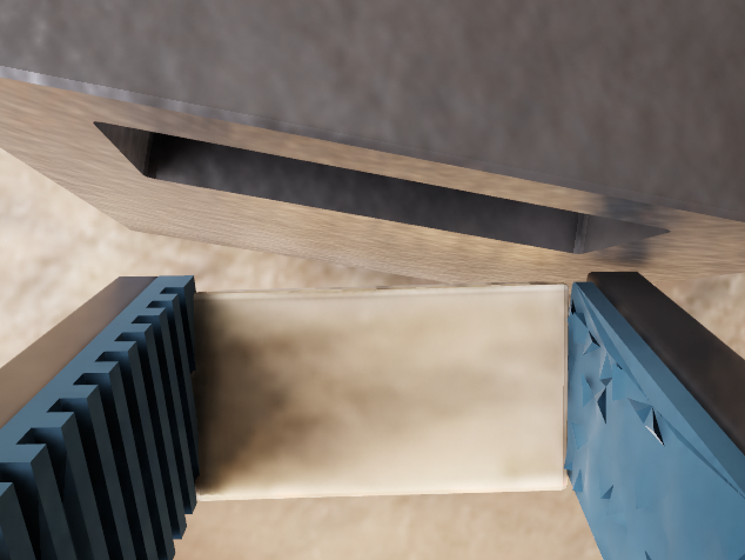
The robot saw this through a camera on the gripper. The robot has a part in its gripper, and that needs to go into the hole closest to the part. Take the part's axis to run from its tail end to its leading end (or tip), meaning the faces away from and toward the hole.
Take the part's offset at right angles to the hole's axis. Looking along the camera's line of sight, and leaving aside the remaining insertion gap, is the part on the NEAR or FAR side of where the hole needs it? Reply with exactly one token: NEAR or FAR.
FAR
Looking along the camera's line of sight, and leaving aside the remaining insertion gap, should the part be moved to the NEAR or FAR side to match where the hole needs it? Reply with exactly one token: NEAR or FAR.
NEAR
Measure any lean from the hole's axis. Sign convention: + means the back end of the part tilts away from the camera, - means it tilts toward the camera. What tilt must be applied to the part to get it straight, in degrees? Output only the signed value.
-6.0
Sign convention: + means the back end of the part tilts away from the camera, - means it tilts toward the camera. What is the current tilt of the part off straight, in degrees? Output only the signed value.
+6.0
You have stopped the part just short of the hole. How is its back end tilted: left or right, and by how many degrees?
Right, 10.3°
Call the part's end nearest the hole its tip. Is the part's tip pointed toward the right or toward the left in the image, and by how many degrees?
Toward the left, 10.3°
